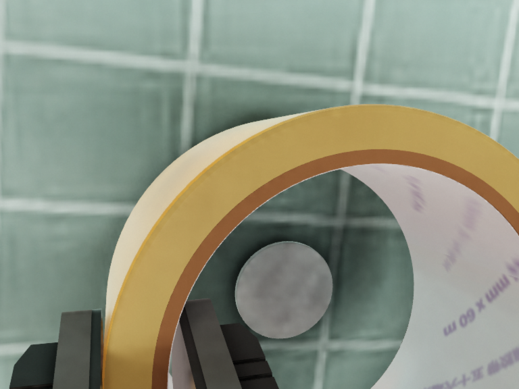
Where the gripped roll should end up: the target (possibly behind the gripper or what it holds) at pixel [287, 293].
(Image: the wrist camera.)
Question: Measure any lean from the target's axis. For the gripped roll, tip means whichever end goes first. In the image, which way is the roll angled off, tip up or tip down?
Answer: Tip down
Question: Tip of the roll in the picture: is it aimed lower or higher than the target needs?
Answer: lower
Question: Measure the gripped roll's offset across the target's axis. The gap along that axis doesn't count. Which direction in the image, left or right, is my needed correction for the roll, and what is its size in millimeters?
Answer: Right, 2.0 mm
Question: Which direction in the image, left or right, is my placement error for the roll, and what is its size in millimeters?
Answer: Left, 2.0 mm
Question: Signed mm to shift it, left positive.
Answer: -2.0 mm
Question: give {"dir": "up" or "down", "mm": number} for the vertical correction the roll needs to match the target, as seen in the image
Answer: {"dir": "down", "mm": 2.2}
